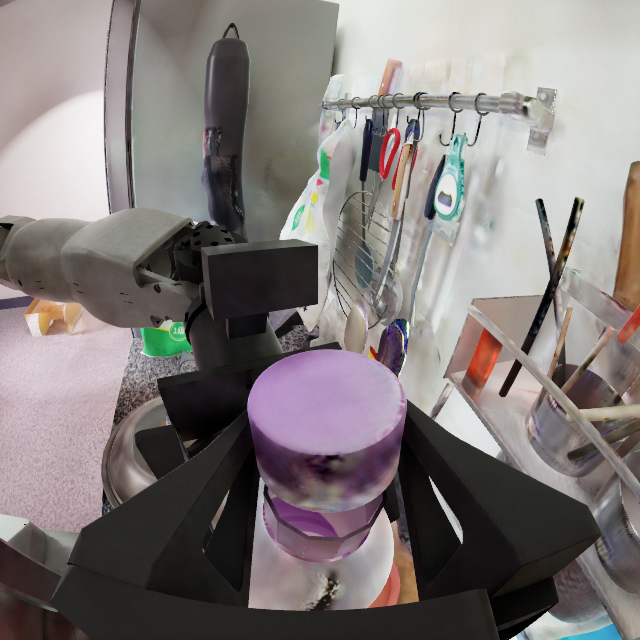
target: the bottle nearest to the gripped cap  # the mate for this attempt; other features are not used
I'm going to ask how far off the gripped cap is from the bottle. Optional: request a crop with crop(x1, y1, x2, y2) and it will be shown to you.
crop(230, 380, 490, 640)
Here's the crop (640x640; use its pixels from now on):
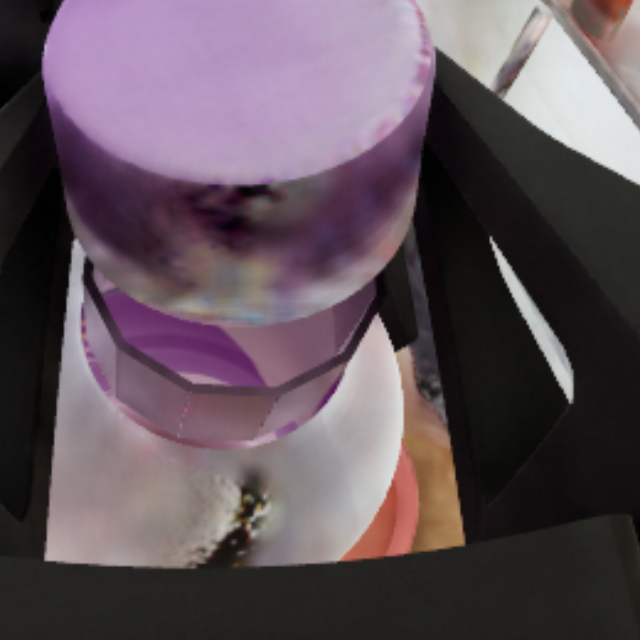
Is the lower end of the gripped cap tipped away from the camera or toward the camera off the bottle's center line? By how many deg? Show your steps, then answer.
If it were straight, the gripped cap would be seen about 34° from end-on
It's seen about 38° from end-on
Its back end leans 38 - 34 = 4° away from the camera, so its lower end points toward the camera
So: Toward, 4°
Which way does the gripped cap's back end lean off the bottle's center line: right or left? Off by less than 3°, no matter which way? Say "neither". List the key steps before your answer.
Lower end at (240, 175)
20 mm back along its center line: (239, 76)
If it were straight, that would be at (260, 86)
The difference has a component of 23.6 px left
At about 8.19 px/mm, that's 23.6 / 8.19 = 2.9 mm
Its back end leans asin(2.9 / 20) = 8° that way, so its lower end points right
So: Left
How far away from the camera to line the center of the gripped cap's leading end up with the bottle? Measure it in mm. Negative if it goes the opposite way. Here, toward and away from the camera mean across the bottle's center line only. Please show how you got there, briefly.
Lower end at (240, 175), bottle at (238, 257)
Gap along the axis ≈ 6.1 mm
Pushed straight on, it lands at (235, 197)
Its miss has a component of 57.3 px away from the camera
Scale that way ≈ 5.93 px/mm
Offset = 57.3 / 5.93 = 9.7 mm
So: -9.7
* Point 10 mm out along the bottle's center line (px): (247, 222)
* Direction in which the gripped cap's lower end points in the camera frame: [0.03, 0.87, 0.48]
